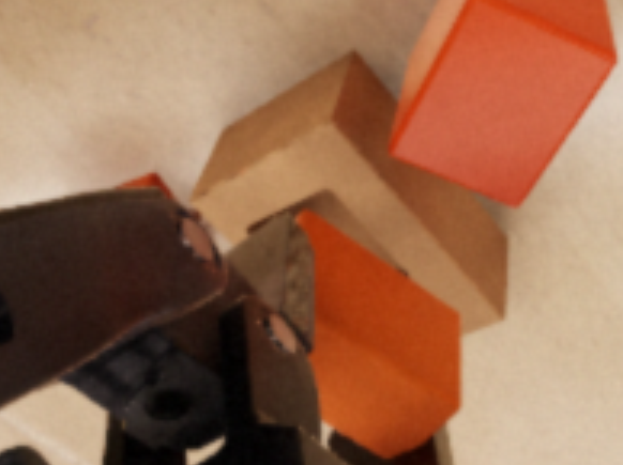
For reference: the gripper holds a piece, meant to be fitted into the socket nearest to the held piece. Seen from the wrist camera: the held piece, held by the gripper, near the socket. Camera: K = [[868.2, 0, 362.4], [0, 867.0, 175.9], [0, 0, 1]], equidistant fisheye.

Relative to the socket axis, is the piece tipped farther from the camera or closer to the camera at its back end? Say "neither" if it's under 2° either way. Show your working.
If it were straight, the piece would be seen about 46° from end-on
It's seen about 35° from end-on
Its back end leans 46 - 35 = 11° closer to the camera, so its leading end points farther from the camera
Answer: Closer

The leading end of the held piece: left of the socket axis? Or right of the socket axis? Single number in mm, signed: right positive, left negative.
3.3

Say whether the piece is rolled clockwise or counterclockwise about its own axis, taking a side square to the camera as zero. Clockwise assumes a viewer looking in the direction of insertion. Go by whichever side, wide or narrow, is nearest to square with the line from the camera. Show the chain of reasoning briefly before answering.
Across its leading end, its midline runs from (275, 238) to (433, 344)
Square to the camera, that would run from (259, 274) to (454, 310)
So it's rolled about 28° clockwise
Answer: Clockwise

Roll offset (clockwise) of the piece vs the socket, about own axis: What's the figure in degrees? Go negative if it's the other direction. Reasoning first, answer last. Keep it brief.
Across its leading end, its midline runs from (275, 238) to (433, 344)
Matched to the socket, that would run from (295, 220) to (412, 359)
So it's rolled about 17° counterclockwise
Answer: -17

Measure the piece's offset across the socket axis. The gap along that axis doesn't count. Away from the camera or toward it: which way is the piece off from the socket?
toward

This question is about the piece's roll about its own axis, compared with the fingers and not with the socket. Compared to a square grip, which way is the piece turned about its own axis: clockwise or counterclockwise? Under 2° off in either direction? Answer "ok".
Counterclockwise
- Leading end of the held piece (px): (356, 293)
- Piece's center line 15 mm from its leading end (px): (347, 341)
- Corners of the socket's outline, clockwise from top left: (243, 229), (327, 185), (442, 312), (359, 345)
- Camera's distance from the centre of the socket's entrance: 18.9 cm
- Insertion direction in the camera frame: [0.15, -0.60, 0.78]
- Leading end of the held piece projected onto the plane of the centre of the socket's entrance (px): (372, 223)
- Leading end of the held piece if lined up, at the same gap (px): (327, 341)
